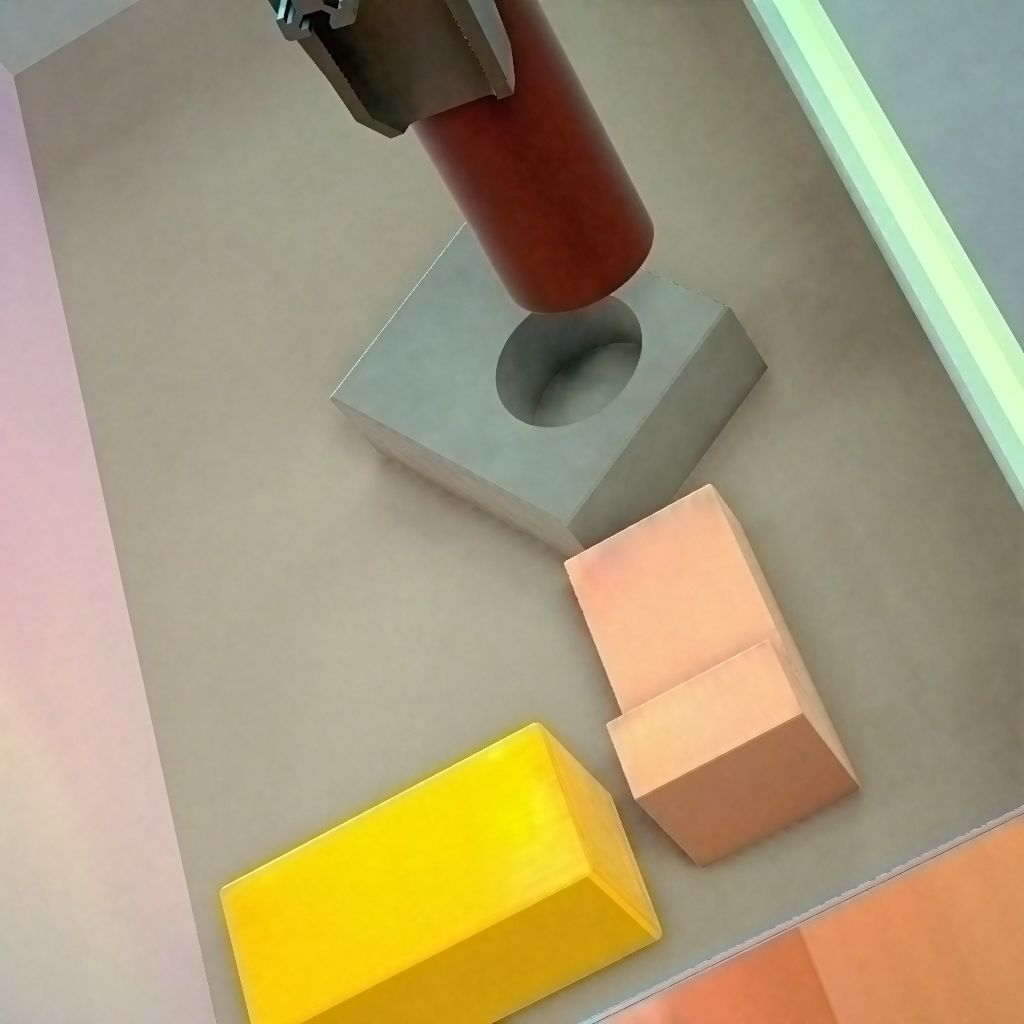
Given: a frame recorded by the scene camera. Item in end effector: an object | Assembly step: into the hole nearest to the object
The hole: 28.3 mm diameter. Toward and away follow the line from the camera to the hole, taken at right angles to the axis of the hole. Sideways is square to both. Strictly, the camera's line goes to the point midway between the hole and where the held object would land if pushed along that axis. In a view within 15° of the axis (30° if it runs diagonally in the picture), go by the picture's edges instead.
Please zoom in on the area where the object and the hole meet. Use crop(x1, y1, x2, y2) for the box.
crop(430, 70, 890, 530)
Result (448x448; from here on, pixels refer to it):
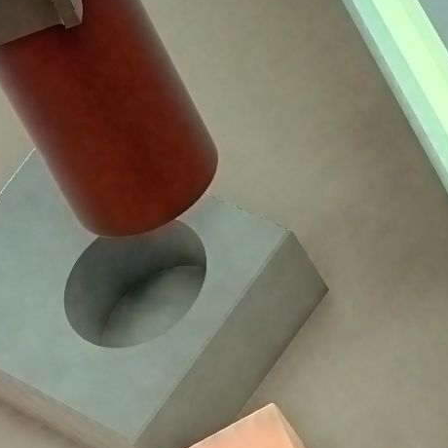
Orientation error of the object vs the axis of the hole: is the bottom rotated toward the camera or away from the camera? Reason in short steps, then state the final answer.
If it were straight, the object would be seen about 44° from end-on
It's seen about 56° from end-on
Its back end leans 56 - 44 = 12° away from the camera, so its bottom points toward the camera
Answer: toward
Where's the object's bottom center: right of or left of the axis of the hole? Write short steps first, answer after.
Bottom at (147,184), hole at (134,281)
Gap along the axis ≈ 24.4 mm
Pushed straight in, it lands at (201,261)
Its miss has a component of 65.5 px right
Scale that way ≈ 5.55 px/mm
Offset = 65.5 / 5.55 = 11.8 mm
Answer: right
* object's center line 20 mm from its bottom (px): (99,96)
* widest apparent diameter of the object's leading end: 157 px
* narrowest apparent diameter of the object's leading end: 88 px
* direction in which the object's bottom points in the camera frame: [0.42, 0.66, 0.63]
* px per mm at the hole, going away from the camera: 4.1
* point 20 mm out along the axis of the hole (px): (88,219)
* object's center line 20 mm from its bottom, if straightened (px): (99,115)
